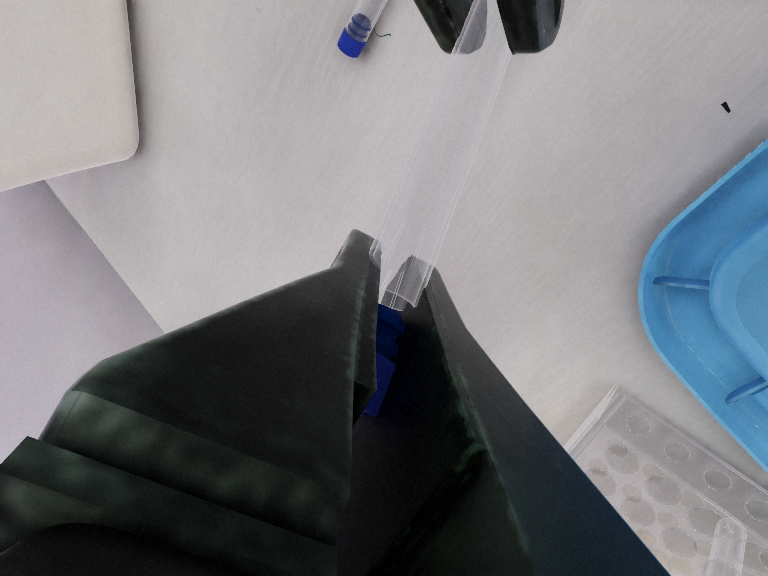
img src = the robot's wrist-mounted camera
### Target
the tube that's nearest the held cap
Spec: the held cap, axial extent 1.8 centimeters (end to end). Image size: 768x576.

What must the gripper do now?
Tilt the held cap's back end 6° away from the camera, pivoting on its leading end. Shift the held cap 1.7 mm toward the camera. Then guide it straight in.
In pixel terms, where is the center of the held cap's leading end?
(382, 311)
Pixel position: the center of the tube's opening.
(386, 298)
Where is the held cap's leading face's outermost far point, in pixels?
(379, 319)
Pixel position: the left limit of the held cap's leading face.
(356, 301)
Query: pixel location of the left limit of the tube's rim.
(359, 287)
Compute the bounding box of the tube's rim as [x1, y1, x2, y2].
[359, 285, 413, 310]
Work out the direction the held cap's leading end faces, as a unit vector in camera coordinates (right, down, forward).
[0.34, -0.87, 0.35]
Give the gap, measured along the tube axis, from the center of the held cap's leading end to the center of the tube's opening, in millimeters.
2.2 mm
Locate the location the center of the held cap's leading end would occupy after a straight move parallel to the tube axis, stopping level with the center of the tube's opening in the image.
(386, 300)
